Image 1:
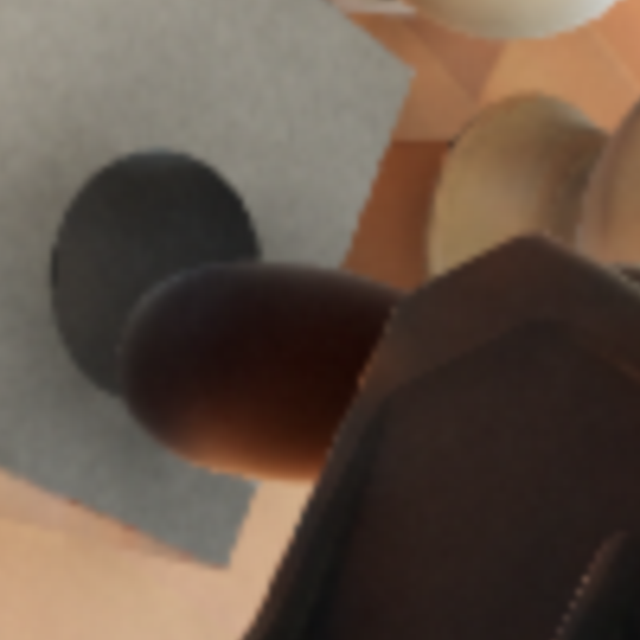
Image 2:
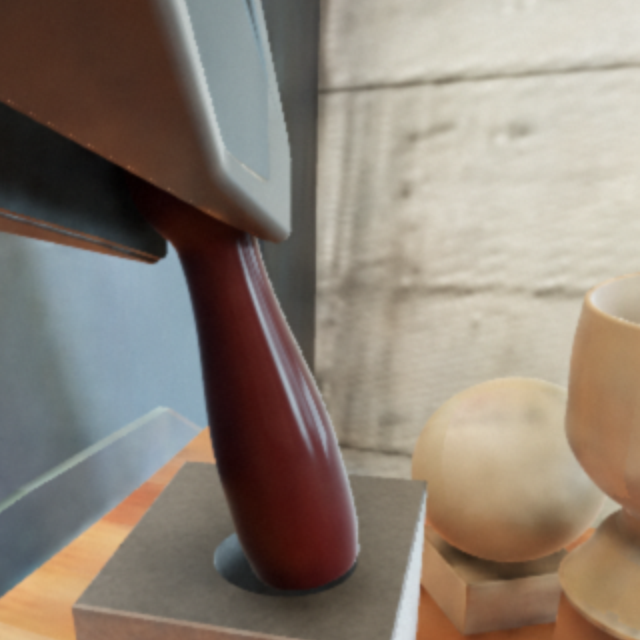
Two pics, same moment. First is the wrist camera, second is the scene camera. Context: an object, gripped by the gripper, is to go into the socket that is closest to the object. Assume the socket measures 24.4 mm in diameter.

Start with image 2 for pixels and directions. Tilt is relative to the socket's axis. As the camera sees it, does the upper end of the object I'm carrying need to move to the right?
Yes

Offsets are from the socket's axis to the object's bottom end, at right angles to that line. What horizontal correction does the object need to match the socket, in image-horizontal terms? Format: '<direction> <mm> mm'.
left 3.6 mm

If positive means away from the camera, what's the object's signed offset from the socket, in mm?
-7.2 mm
